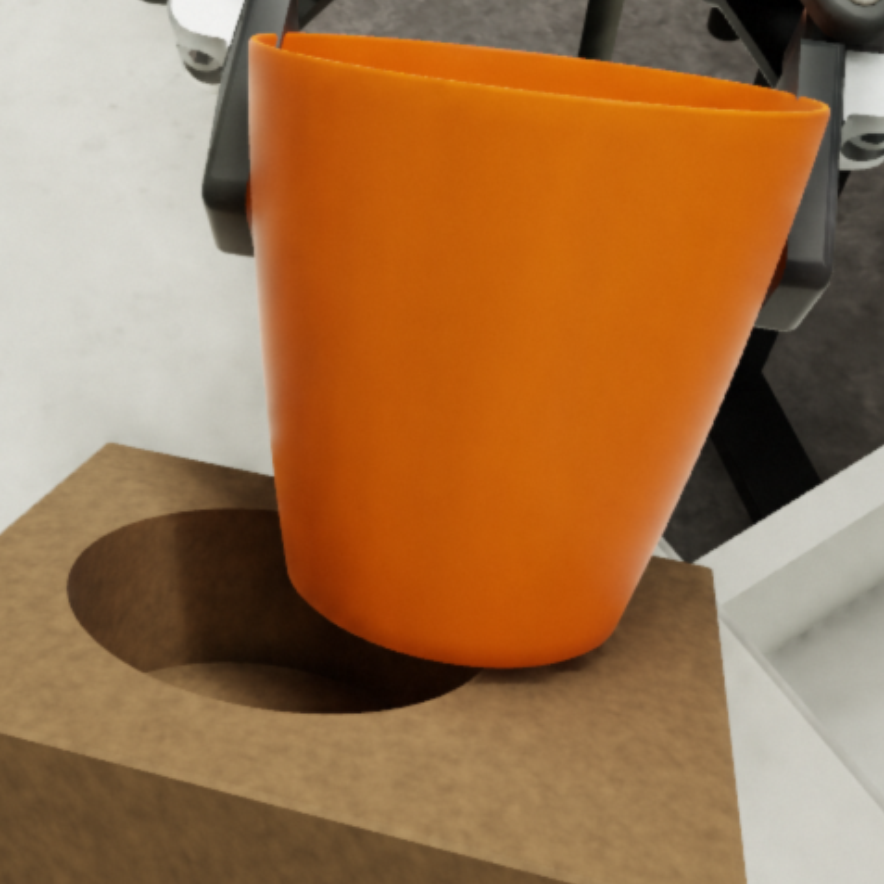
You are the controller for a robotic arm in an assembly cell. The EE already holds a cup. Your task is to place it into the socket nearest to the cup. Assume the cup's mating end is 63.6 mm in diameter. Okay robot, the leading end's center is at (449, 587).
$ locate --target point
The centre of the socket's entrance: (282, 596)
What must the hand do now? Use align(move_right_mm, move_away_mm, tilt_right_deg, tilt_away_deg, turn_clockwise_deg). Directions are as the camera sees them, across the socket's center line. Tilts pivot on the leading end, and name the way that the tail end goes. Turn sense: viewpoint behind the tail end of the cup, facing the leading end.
align(-24.8, -8.5, 1, 0, 0)
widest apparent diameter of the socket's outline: 433 px
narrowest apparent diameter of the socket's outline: 198 px
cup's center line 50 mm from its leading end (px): (498, 272)
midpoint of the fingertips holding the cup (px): (490, 324)
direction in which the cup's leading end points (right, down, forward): [-0.10, 0.96, 0.28]
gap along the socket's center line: 2 mm
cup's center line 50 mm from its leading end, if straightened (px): (502, 272)
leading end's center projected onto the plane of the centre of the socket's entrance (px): (447, 598)
